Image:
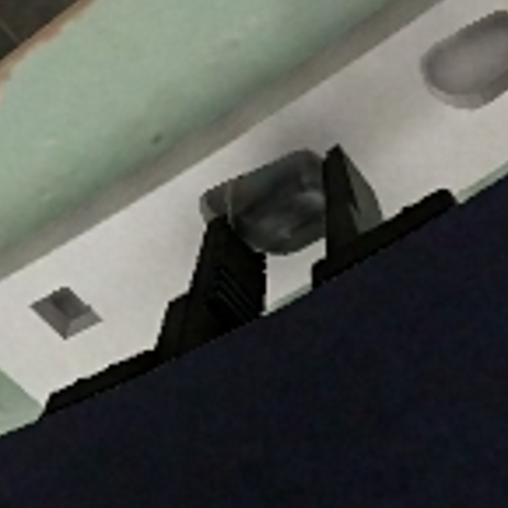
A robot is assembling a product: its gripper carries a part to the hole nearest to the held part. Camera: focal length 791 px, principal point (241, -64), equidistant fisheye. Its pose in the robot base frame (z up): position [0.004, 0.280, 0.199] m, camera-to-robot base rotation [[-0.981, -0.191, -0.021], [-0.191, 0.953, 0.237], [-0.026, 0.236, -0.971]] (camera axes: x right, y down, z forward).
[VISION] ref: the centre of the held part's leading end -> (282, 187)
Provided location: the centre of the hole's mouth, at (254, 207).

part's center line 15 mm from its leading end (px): (289, 225)
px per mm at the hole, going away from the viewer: 3.1
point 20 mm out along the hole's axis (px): (253, 251)
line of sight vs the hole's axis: 33 degrees
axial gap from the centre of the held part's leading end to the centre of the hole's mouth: 8 mm
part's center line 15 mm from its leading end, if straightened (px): (283, 220)
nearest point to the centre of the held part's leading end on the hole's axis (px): (254, 223)
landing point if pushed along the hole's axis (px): (281, 171)
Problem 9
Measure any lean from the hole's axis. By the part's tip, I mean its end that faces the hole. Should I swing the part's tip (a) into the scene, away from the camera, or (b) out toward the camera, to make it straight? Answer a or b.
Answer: a
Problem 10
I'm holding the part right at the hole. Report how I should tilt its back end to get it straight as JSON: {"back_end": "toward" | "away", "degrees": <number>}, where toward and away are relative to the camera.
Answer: {"back_end": "toward", "degrees": 6}
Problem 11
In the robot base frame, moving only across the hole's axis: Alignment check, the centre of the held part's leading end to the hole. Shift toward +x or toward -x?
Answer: +x
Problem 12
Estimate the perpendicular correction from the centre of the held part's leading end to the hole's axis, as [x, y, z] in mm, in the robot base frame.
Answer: [4.6, 12.2, 0.0]
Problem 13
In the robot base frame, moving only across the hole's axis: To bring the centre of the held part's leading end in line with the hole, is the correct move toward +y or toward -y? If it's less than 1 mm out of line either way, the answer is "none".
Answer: +y
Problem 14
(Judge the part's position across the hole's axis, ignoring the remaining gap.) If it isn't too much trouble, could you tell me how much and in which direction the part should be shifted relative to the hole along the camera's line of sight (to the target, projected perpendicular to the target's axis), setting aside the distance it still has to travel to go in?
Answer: 11 mm away from the camera
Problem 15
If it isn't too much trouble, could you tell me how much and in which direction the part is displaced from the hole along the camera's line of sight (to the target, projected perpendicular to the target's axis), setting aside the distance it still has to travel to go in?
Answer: 11 mm toward the camera
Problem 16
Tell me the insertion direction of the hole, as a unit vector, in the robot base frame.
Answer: [0.00, 0.00, -1.00]
